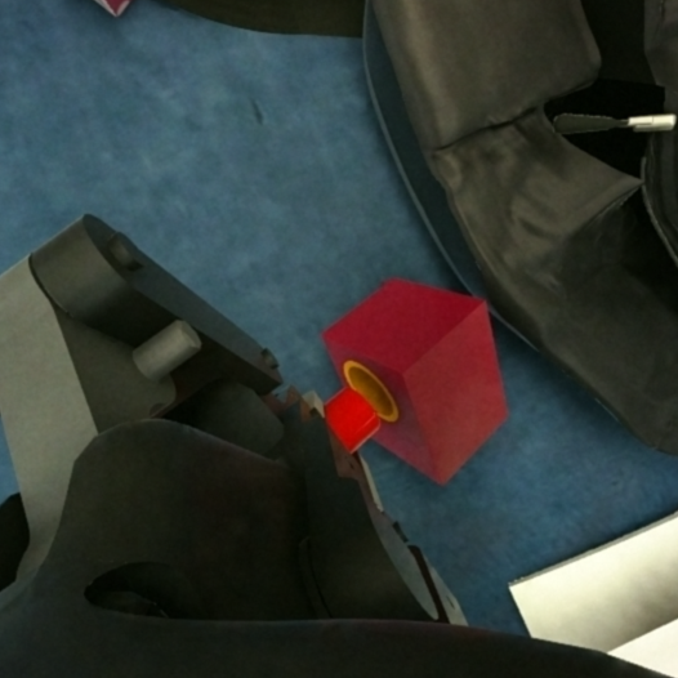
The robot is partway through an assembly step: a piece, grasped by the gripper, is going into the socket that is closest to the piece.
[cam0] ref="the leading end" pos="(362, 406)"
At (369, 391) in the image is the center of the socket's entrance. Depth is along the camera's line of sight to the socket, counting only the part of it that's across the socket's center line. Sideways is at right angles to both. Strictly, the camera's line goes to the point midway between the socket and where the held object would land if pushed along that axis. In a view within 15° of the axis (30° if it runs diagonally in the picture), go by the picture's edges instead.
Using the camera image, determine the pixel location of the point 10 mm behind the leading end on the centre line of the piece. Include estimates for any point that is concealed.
(340, 426)

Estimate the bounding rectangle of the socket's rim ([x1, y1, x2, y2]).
[348, 366, 392, 416]

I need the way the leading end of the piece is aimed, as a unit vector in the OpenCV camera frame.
[0.75, -0.57, 0.34]

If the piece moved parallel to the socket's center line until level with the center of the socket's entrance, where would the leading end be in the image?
(382, 389)

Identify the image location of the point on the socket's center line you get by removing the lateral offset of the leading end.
(350, 408)

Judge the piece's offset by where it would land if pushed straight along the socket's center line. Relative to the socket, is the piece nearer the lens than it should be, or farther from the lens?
Nearer

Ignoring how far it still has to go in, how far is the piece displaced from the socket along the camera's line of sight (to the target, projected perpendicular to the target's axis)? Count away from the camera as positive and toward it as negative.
-10.5 mm
